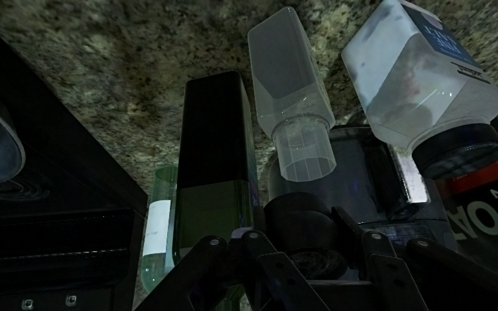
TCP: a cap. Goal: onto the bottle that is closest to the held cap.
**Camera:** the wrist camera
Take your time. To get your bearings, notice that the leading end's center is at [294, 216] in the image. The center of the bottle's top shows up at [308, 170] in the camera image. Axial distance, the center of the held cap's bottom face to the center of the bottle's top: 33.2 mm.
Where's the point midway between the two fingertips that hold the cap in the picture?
[296, 216]

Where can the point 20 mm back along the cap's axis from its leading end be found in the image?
[299, 241]

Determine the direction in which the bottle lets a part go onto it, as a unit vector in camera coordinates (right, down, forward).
[-0.08, -0.86, 0.51]

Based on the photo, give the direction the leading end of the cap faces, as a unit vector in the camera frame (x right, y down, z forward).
[-0.01, -0.59, 0.81]

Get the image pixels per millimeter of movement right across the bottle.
1.4

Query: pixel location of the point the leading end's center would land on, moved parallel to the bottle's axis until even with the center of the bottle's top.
[287, 173]

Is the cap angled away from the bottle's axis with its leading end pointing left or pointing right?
left

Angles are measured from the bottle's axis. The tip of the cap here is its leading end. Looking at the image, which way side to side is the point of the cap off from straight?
Left

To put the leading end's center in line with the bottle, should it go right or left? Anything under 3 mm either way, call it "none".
right

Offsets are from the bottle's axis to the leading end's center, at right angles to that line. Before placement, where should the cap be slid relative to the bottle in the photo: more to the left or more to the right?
It should be slid more to the right.

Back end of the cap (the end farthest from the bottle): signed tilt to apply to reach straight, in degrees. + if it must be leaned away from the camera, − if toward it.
23.4°
